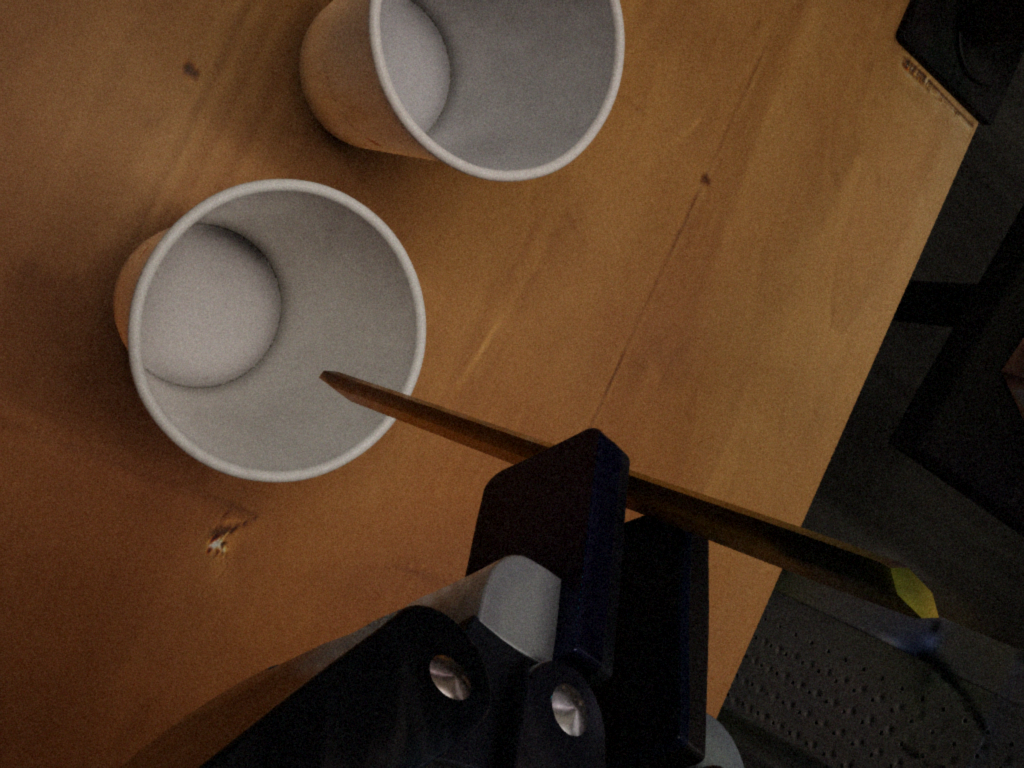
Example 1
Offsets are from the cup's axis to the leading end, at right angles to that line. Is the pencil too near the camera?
Yes
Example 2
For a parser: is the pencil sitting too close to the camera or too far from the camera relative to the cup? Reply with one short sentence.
It is too close to the camera.
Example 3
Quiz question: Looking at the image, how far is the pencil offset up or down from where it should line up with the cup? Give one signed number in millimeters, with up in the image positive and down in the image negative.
-7.9 mm
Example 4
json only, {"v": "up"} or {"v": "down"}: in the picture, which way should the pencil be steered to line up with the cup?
{"v": "up"}
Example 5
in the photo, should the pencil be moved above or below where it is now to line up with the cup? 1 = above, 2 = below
1
